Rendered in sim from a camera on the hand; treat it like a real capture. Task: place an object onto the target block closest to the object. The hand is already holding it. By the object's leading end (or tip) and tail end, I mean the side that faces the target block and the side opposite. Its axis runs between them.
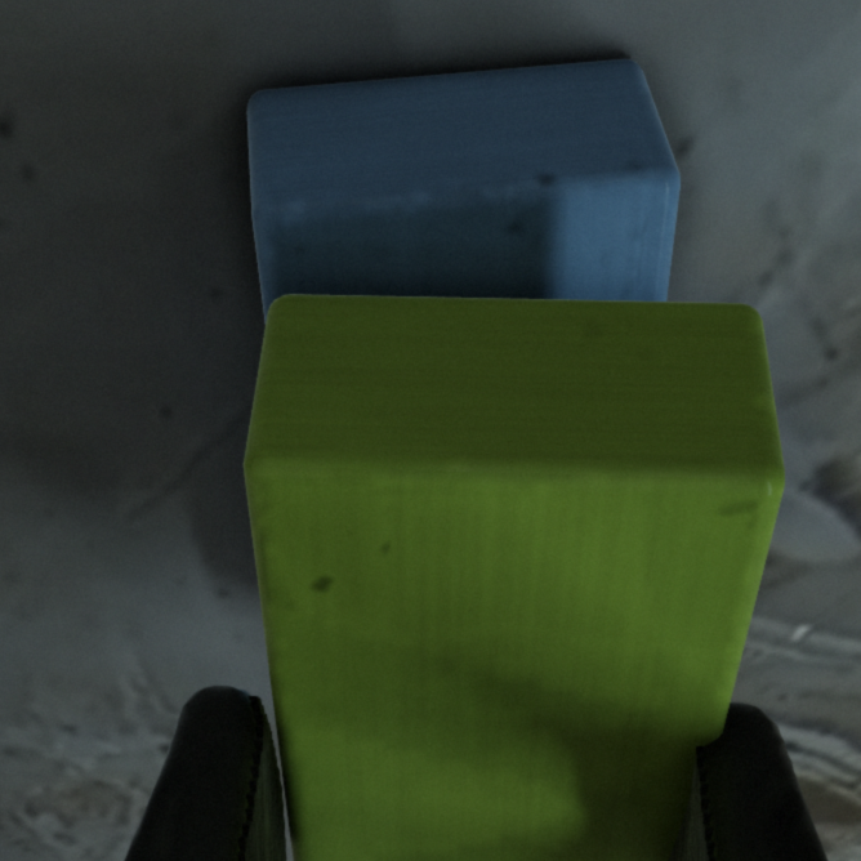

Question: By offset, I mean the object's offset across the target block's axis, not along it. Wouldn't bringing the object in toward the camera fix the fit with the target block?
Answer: No
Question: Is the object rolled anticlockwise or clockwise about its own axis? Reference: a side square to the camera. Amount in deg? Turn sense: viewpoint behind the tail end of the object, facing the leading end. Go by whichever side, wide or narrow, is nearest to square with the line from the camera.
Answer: 1.4° clockwise
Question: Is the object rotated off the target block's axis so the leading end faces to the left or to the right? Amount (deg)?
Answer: 8.2° right
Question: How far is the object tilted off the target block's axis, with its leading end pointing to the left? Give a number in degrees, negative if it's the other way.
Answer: -8.2
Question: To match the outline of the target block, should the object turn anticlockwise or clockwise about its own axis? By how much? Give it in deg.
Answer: 1.0° anticlockwise
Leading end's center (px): [496, 599]
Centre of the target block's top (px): [469, 506]
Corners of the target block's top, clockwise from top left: [247, 210], [692, 172], [623, 713], [313, 741]
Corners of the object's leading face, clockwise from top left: [267, 284], [764, 293], [654, 816], [318, 802]
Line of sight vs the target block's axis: 46.8°
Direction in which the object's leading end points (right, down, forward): [0.06, -0.76, 0.64]
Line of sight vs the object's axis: 50.7°
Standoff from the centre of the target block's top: 12.1 mm
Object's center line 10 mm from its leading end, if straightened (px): [515, 708]
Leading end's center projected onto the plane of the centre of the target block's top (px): [476, 482]
